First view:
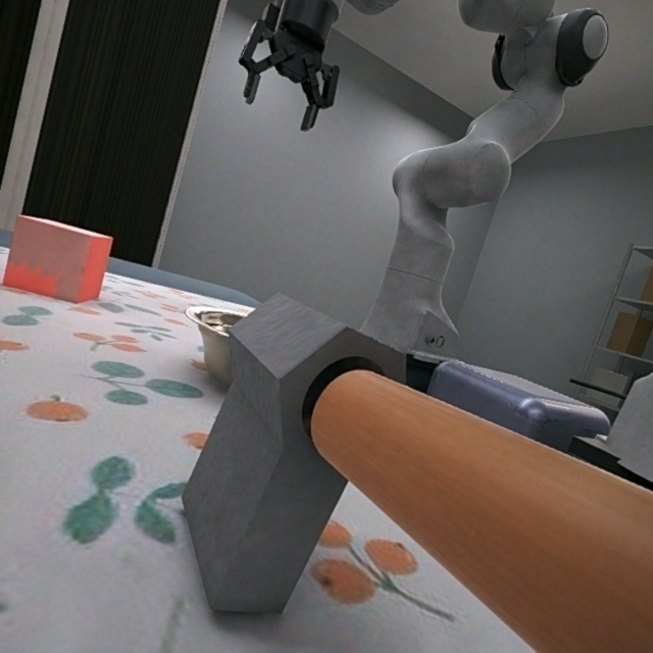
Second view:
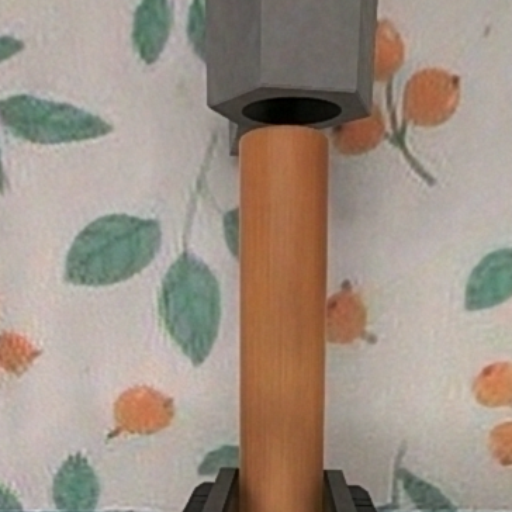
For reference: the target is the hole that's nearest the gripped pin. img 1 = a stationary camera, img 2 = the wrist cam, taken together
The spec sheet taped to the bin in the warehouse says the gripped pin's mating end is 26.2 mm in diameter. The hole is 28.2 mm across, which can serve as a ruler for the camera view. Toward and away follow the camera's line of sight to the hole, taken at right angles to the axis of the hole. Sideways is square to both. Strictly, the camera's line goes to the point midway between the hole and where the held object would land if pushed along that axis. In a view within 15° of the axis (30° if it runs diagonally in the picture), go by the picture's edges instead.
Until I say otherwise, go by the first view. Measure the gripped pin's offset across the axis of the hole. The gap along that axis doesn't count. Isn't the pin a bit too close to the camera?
Yes
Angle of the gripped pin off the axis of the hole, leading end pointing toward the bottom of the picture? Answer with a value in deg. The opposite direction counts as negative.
4
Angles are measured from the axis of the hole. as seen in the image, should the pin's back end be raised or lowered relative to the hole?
it should be lowered.
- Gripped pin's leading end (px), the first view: (352, 416)
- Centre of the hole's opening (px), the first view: (347, 404)
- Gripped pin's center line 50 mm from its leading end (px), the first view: (505, 515)
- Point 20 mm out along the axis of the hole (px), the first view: (386, 435)
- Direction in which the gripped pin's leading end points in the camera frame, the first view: [-0.46, -0.15, 0.88]
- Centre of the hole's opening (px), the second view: (291, 112)
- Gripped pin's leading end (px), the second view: (284, 139)
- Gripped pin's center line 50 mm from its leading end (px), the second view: (282, 319)
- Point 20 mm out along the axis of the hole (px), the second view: (289, 189)
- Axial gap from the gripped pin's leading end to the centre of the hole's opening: 6.7 mm
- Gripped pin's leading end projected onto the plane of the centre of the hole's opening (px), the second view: (284, 113)
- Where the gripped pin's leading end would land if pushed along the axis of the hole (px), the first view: (341, 406)
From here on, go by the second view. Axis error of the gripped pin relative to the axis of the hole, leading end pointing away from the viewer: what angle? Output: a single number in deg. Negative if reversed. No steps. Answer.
5
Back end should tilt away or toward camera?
away
